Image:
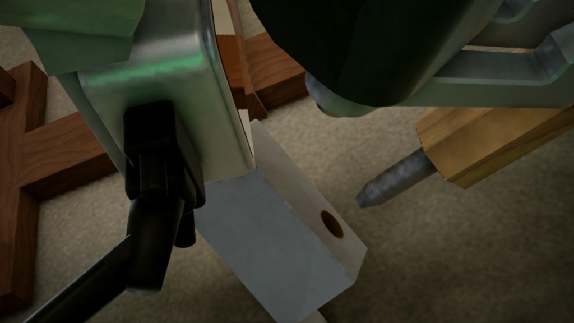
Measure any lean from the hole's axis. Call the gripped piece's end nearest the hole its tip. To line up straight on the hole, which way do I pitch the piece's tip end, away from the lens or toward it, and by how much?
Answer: Toward the lens, 11°

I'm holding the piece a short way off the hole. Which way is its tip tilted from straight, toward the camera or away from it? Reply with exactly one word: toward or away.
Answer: away

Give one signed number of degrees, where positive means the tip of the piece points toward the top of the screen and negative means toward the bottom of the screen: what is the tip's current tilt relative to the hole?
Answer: 4

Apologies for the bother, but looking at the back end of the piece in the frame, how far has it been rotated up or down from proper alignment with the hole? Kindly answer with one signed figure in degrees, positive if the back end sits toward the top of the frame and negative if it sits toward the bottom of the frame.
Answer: -4°

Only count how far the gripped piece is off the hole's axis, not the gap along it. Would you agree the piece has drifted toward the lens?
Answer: Yes

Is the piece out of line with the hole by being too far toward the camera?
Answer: Yes
